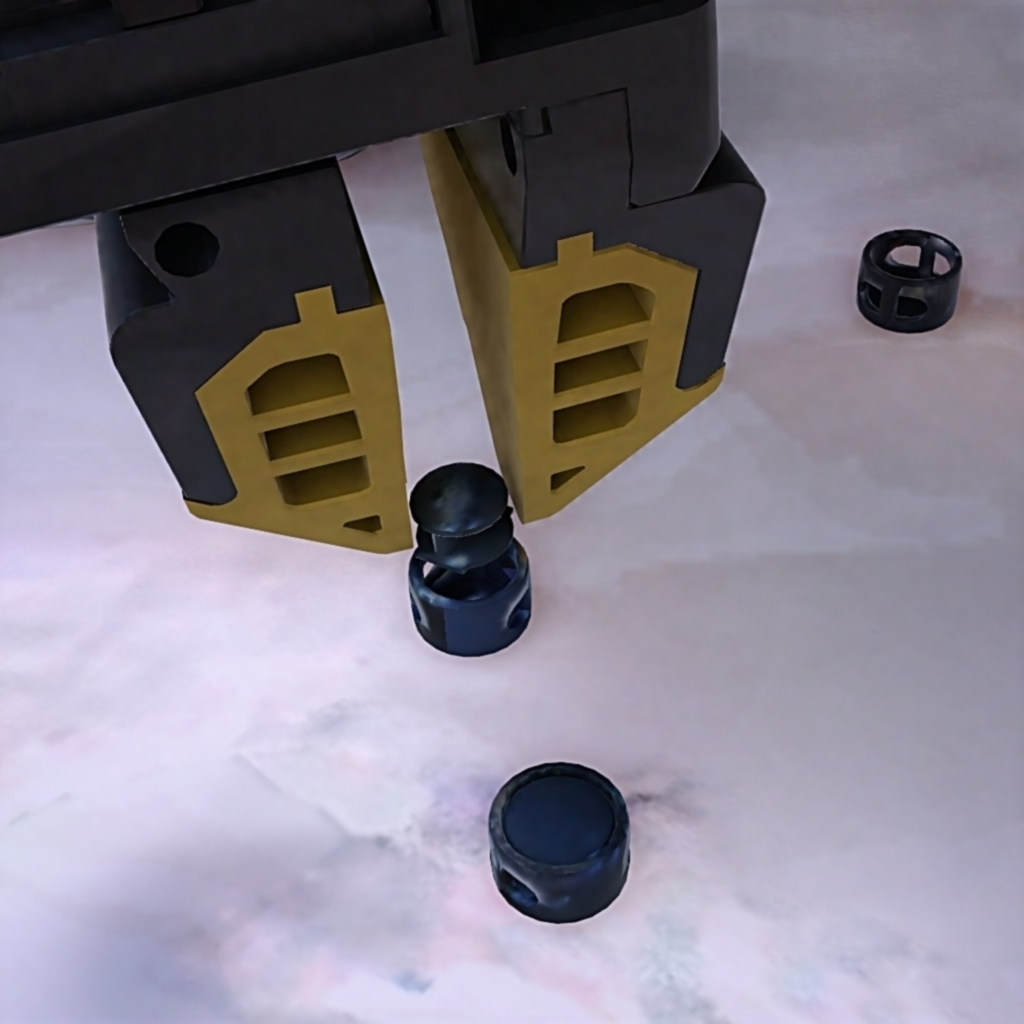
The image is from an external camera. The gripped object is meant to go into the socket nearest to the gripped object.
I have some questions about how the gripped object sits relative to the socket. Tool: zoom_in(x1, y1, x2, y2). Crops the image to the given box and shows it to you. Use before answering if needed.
zoom_in(390, 410, 590, 610)
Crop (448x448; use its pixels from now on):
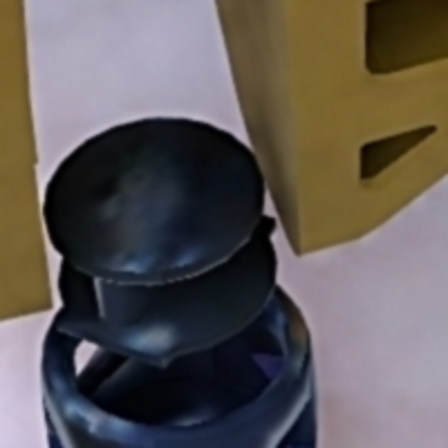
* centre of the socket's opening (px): [175, 342]
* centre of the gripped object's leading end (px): [168, 280]
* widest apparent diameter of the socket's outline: 221 px
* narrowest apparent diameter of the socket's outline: 156 px
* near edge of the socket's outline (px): [182, 422]
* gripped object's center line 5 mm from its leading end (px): [157, 220]
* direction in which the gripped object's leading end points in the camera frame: [0.11, 0.72, 0.69]
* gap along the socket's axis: 2 mm
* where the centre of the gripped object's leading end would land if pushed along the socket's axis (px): [171, 307]
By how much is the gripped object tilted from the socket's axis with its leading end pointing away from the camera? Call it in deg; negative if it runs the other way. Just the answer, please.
+1
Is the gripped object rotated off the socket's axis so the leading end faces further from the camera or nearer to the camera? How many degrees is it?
further, 1°
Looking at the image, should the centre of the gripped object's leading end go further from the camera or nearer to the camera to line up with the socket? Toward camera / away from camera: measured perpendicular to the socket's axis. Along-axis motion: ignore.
nearer
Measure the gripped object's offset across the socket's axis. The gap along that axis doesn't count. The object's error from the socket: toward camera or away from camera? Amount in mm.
Away from camera, 3 mm.
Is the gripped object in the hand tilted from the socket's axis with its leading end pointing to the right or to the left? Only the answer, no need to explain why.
right
